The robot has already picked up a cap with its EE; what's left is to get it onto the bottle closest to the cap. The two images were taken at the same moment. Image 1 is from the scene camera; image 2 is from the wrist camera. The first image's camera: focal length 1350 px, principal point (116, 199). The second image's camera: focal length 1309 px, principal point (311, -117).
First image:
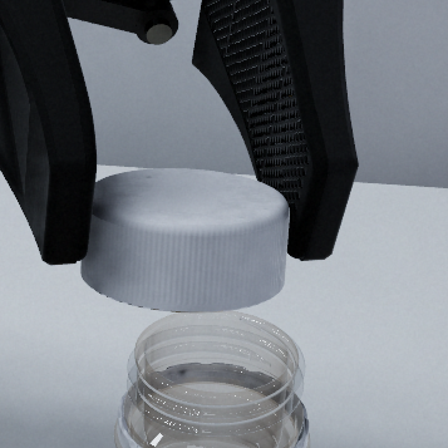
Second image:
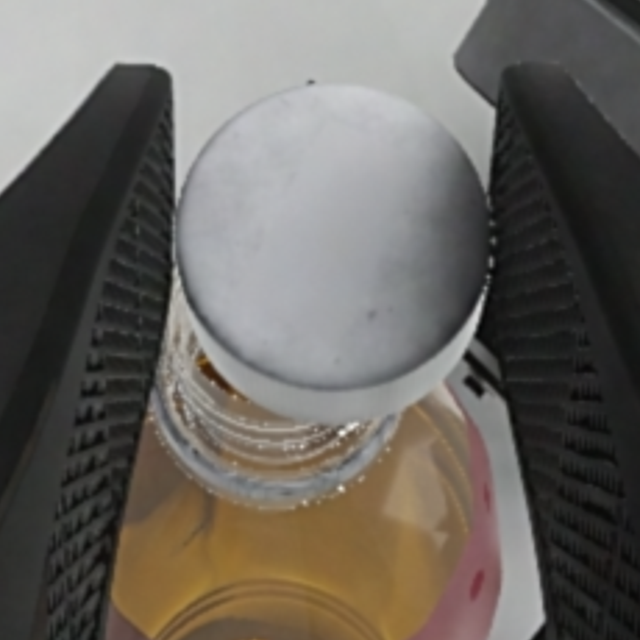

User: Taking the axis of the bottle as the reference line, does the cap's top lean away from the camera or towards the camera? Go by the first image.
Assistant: away
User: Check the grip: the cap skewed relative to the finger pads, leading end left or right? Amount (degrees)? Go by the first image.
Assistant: left, 0.8°
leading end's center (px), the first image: (182, 276)
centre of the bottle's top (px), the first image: (218, 349)
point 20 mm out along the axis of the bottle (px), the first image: (224, 232)
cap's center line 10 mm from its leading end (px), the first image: (185, 211)
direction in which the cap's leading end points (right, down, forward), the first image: [-0.04, 0.96, 0.29]
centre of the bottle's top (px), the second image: (277, 308)
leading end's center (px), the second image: (333, 269)
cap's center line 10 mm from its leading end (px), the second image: (332, 231)
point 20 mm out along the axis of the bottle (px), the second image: (280, 208)
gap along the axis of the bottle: 12.2 mm
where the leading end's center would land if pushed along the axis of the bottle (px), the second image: (328, 327)
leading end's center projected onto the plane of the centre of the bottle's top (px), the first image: (179, 345)
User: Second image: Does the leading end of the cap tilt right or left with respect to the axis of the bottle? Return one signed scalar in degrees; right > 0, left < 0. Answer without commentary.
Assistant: 2.7
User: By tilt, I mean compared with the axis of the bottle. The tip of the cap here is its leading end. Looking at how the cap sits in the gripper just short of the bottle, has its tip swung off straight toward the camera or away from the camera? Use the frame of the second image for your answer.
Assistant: Its tip has swung 9.2° away from the camera.
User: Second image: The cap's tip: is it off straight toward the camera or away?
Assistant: Away, by 9.2°.
